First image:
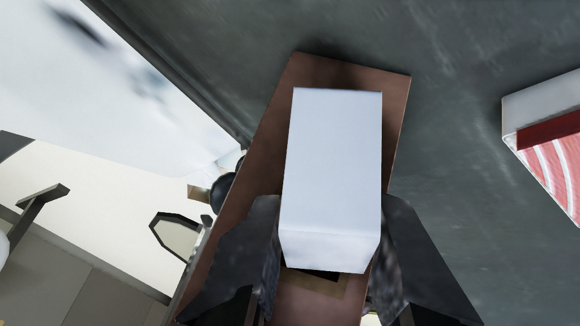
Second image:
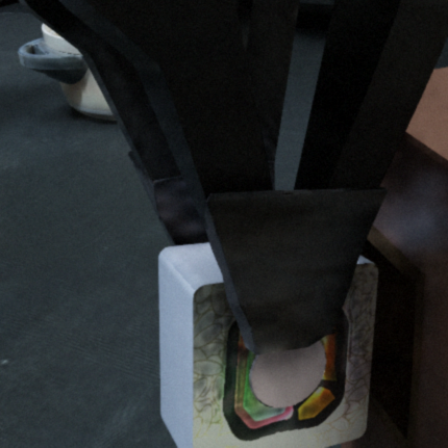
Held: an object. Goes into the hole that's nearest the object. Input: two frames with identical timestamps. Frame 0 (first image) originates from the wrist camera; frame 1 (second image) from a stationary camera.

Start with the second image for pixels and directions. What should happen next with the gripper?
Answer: Swing the object's rear end 6.8° down in the image and 7.9° away from the camera, pivoting on its leading end. Roll it 11.4° clockwise, as seen from its rear end. Shift the object 3.3 mm down in the image and 1.9 mm towards the camera. Then push it straight in.

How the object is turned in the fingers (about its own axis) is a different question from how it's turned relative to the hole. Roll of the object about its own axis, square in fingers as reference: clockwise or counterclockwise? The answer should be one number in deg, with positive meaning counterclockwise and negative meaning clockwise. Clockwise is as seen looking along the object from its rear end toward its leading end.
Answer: -2.7

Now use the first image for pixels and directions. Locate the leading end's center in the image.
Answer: [328, 208]

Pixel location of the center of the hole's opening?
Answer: [316, 212]

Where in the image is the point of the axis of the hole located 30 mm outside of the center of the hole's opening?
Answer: [324, 158]

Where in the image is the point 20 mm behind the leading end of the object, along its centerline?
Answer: [330, 183]

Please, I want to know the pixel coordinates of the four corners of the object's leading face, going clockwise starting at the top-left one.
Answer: [298, 150], [365, 154], [362, 274], [287, 268]

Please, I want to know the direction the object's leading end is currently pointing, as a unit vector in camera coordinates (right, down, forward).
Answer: [0.05, 0.43, 0.90]

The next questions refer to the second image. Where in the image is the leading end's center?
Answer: [345, 330]

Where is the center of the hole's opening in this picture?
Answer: [381, 335]

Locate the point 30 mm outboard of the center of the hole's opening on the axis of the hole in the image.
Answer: [249, 380]

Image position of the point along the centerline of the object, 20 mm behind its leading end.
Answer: [259, 346]

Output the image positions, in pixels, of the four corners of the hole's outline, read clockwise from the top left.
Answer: [355, 227], [417, 288], [407, 441], [355, 371]

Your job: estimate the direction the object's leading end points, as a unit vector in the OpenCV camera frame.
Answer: [0.87, -0.09, 0.49]

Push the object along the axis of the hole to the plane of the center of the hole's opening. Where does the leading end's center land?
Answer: [373, 321]

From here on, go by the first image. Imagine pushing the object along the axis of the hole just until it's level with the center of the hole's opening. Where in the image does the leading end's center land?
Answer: [326, 218]
